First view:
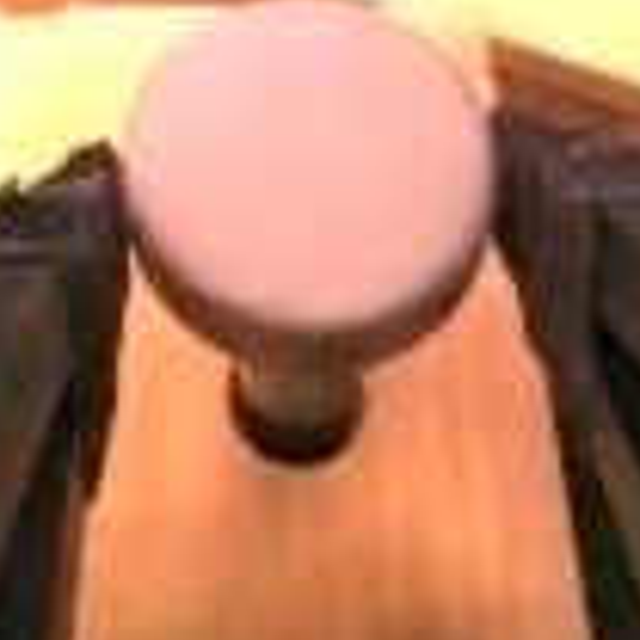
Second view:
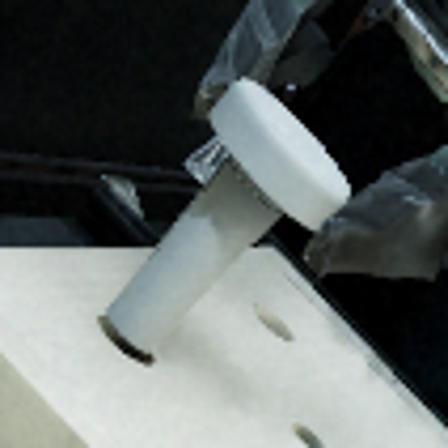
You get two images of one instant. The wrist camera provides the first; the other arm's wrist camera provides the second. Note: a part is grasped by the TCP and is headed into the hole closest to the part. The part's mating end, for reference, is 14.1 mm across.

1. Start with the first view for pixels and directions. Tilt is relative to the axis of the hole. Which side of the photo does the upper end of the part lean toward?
The left.
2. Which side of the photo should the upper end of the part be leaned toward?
The right.
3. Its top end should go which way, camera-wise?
Away from the camera.
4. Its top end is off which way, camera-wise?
Toward the camera.
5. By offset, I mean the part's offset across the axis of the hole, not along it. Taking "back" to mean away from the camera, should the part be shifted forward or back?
forward
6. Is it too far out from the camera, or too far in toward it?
Too far out from the camera, 2.3 mm.
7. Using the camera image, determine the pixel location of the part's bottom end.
(298, 367)
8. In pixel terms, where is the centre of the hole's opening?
(296, 395)
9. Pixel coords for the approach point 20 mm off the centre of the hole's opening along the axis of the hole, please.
(307, 322)
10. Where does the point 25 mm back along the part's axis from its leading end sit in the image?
(301, 283)
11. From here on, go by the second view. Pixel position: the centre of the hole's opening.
(126, 339)
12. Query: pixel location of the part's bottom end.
(128, 330)
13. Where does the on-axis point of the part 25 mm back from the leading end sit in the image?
(200, 247)
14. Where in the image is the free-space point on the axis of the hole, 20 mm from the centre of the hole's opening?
(178, 270)
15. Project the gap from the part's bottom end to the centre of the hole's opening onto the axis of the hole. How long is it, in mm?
2.6 mm
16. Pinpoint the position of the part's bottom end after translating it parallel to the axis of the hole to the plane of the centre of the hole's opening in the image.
(121, 339)
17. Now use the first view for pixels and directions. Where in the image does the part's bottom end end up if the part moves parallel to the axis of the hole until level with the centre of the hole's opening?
(296, 376)
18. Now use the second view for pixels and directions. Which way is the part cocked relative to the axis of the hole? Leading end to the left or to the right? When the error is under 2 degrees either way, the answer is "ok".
left
